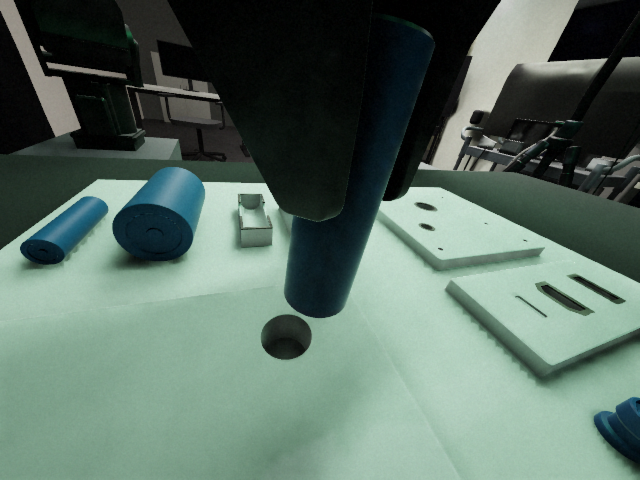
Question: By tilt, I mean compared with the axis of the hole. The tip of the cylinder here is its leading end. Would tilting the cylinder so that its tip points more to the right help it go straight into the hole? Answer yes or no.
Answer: yes

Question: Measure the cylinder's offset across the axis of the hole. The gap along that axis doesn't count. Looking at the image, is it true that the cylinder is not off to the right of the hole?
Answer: No

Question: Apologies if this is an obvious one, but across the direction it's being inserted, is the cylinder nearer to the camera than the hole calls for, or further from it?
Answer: nearer
